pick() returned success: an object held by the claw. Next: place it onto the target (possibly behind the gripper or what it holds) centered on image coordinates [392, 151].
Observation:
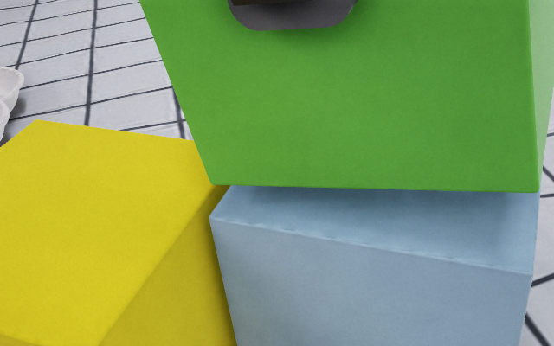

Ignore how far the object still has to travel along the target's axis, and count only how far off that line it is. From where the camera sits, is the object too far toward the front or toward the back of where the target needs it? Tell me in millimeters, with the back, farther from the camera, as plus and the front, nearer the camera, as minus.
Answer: +3.7 mm
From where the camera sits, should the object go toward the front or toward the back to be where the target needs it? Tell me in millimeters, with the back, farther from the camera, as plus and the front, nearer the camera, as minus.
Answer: -3.7 mm
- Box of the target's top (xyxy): [205, 75, 549, 276]
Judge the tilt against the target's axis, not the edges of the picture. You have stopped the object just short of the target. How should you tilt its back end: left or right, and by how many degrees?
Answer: Right, 10°
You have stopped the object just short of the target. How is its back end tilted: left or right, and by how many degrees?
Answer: Left, 10°
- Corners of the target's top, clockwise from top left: [306, 75], [549, 96], [535, 276], [205, 216]
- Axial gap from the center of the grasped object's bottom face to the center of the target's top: 11.4 mm
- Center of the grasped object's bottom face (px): [396, 104]
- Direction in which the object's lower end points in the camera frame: [0.26, 0.82, 0.51]
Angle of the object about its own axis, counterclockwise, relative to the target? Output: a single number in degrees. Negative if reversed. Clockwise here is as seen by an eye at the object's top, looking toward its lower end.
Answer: -1
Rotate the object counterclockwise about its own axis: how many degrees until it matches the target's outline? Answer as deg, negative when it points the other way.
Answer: 1
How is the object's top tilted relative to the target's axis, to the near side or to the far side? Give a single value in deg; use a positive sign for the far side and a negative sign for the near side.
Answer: 2
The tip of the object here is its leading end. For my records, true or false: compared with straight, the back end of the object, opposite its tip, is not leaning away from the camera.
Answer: False
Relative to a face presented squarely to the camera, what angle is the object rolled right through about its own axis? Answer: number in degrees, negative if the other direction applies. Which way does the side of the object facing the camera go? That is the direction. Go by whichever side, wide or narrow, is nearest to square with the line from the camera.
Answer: -19
